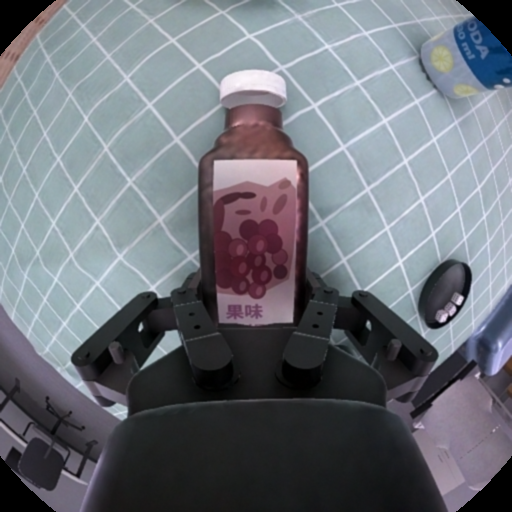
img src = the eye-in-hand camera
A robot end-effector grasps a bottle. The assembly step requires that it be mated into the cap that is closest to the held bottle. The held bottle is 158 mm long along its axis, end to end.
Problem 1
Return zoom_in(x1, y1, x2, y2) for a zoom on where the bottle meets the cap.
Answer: zoom_in(40, 40, 340, 340)
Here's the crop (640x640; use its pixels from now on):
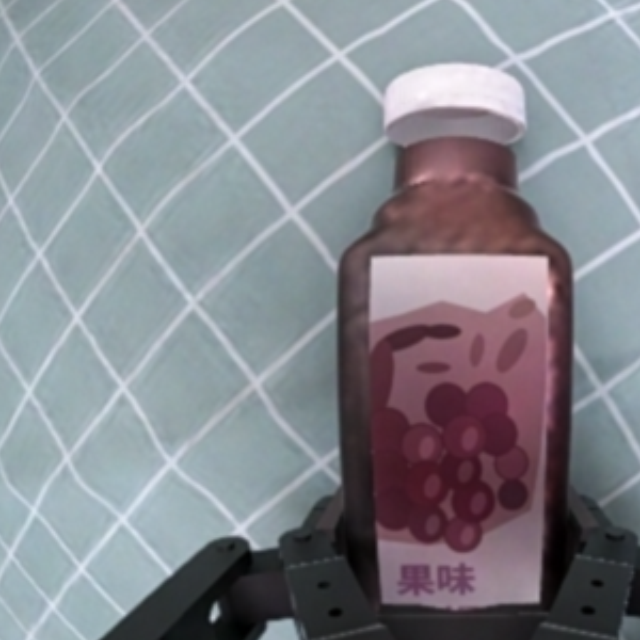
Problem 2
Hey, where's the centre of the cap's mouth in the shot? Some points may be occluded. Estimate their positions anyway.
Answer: (455, 131)
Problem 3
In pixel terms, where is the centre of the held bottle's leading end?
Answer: (455, 163)
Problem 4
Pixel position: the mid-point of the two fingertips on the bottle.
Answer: (456, 511)
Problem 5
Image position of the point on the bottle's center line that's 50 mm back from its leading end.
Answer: (456, 326)
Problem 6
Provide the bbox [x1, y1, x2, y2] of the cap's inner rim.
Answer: [391, 108, 518, 149]
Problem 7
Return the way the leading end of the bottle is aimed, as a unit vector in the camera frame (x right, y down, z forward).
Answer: [-0.01, -0.98, -0.18]
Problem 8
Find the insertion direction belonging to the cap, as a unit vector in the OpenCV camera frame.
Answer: [-0.01, -0.94, -0.33]
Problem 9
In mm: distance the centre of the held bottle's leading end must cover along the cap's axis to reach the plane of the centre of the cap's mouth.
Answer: 9.6 mm
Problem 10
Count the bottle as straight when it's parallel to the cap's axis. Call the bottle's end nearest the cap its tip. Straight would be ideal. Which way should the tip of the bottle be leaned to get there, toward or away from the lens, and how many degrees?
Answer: Toward the lens, 9°
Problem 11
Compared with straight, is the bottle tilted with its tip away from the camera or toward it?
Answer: It's tilted with its tip away from the camera.
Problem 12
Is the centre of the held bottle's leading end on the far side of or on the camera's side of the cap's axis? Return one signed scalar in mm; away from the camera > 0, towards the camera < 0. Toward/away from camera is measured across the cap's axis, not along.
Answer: 1.9
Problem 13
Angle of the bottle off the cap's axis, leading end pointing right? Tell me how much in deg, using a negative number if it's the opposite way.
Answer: 0
